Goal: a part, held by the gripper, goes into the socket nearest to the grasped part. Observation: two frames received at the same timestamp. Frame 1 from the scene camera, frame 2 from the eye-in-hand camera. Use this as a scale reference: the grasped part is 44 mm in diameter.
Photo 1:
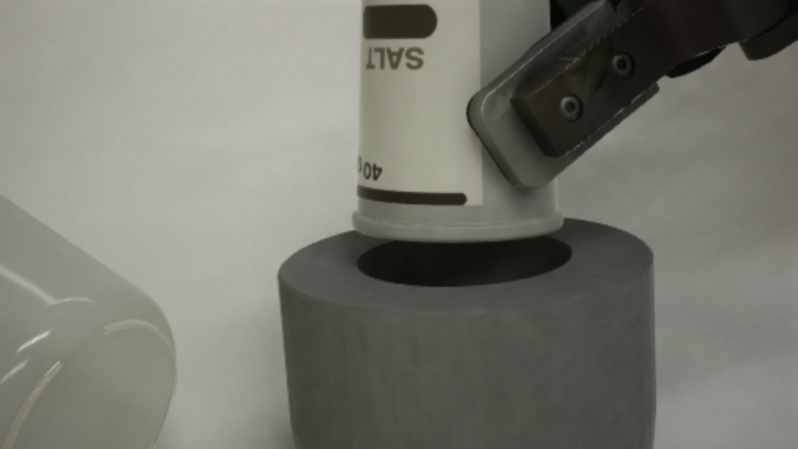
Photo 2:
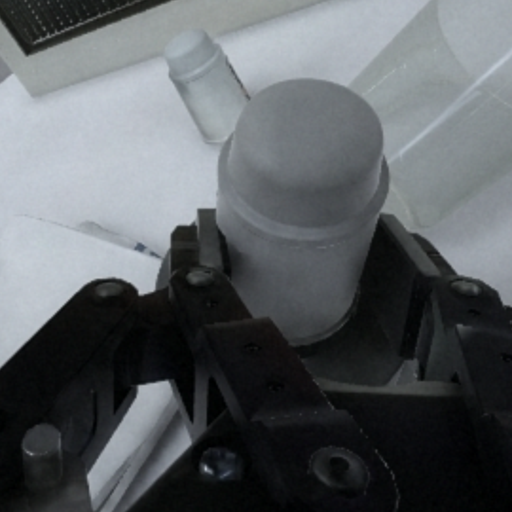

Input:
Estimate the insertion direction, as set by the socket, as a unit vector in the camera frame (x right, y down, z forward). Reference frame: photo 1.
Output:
[0.06, 0.97, 0.23]
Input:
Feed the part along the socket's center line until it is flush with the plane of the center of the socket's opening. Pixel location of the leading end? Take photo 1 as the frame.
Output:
(458, 256)
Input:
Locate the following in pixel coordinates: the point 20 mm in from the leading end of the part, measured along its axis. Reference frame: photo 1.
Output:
(457, 132)
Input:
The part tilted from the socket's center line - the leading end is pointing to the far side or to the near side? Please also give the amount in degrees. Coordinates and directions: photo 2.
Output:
5° to the far side
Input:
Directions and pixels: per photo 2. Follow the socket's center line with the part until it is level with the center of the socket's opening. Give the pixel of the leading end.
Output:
(281, 287)
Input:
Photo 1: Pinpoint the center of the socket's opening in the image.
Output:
(463, 256)
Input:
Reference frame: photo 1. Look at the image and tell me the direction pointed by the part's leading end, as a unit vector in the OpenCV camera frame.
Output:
[0.00, 0.99, 0.14]
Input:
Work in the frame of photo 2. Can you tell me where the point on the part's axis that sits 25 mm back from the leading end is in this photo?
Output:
(290, 234)
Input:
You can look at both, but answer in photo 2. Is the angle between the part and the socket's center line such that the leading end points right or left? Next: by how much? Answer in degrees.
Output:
4° left
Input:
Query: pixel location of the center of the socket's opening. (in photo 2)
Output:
(280, 290)
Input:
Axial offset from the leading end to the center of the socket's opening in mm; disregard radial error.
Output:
6.2 mm
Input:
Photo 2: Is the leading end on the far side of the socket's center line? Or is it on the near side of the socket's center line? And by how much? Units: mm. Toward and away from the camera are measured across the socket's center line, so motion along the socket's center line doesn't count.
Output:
1.0 mm to the far side
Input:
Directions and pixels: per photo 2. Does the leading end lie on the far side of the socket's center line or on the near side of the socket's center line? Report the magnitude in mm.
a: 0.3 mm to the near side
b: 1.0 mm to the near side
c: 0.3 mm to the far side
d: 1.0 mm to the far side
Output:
d
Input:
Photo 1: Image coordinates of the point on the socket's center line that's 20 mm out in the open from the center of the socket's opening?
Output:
(458, 162)
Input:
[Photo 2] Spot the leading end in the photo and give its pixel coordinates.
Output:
(281, 276)
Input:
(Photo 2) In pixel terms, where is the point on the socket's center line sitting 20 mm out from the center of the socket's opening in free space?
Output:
(281, 253)
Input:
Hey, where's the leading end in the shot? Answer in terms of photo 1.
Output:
(457, 228)
